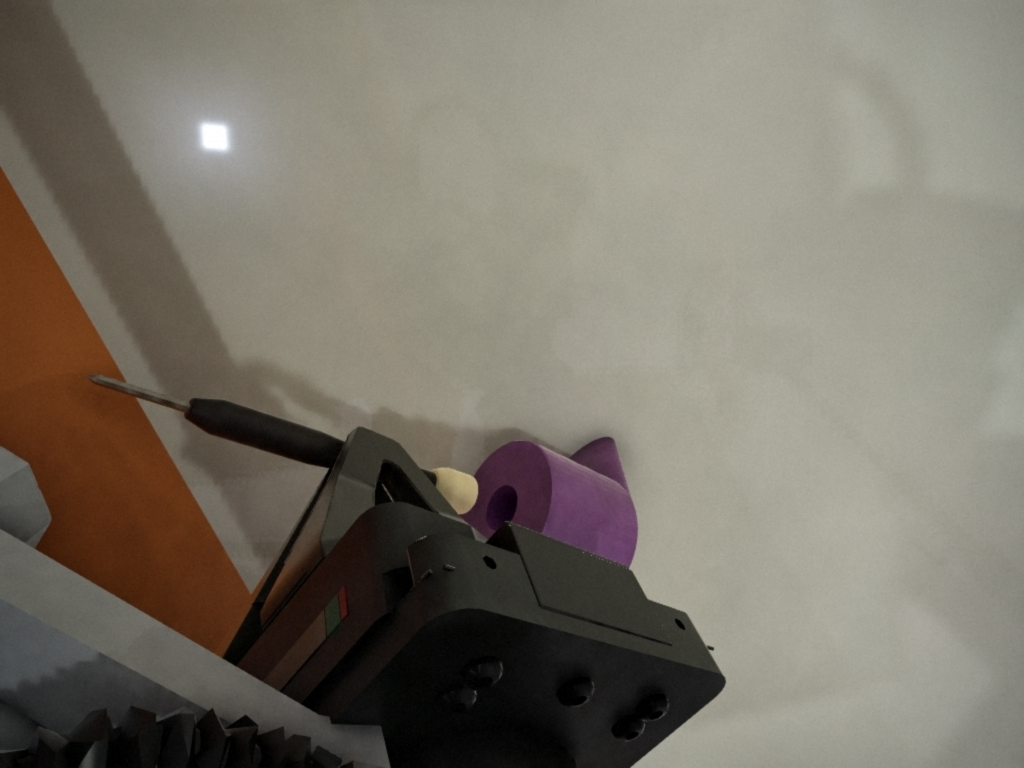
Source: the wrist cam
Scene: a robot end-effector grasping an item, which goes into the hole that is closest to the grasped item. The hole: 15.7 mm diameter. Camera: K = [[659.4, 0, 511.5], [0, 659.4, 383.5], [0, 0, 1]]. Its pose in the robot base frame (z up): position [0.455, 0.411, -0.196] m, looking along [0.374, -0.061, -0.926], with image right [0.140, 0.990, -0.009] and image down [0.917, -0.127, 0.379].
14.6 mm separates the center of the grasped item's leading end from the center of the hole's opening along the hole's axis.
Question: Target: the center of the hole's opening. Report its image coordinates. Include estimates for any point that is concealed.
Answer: [501, 507]
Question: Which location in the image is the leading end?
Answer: [467, 495]
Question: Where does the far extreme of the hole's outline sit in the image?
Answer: [488, 502]
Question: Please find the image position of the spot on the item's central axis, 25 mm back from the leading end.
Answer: [405, 475]
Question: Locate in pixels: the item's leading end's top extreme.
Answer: [474, 476]
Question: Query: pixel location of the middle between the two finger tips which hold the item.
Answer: [360, 454]
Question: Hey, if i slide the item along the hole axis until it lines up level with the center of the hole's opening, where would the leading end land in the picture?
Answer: [501, 508]
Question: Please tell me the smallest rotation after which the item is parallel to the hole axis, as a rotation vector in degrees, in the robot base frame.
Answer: [4, -4, 0]
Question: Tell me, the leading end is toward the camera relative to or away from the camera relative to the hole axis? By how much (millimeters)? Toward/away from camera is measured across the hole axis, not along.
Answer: Toward, 0.1 mm
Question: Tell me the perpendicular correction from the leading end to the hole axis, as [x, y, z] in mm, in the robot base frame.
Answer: [-0.2, 0.0, -0.3]
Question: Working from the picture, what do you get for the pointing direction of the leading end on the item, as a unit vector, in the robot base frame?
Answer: [0.64, 0.62, -0.46]
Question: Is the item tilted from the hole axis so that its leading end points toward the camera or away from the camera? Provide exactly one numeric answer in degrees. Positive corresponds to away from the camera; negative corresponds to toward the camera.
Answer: 5.2
